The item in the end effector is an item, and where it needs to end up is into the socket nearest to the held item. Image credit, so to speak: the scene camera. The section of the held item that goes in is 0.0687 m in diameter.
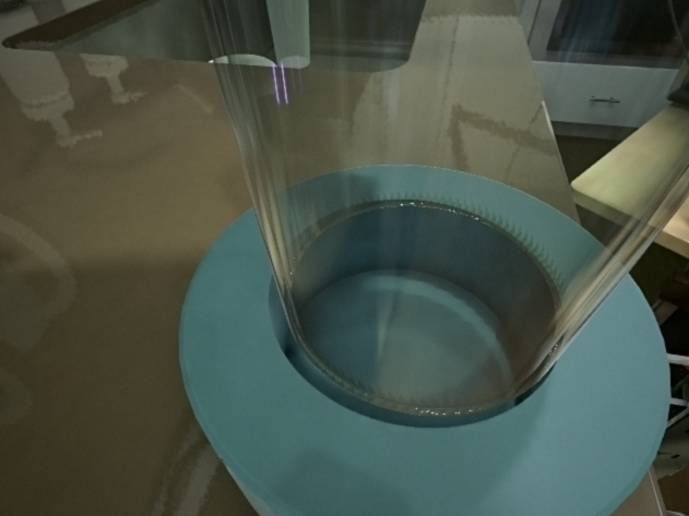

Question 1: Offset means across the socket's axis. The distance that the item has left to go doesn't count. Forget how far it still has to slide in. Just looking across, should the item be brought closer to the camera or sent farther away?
farther away

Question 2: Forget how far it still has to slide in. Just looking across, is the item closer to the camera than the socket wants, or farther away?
closer

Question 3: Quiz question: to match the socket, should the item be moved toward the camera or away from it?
Away from it

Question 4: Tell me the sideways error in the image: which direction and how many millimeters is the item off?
Right, 1.8 mm
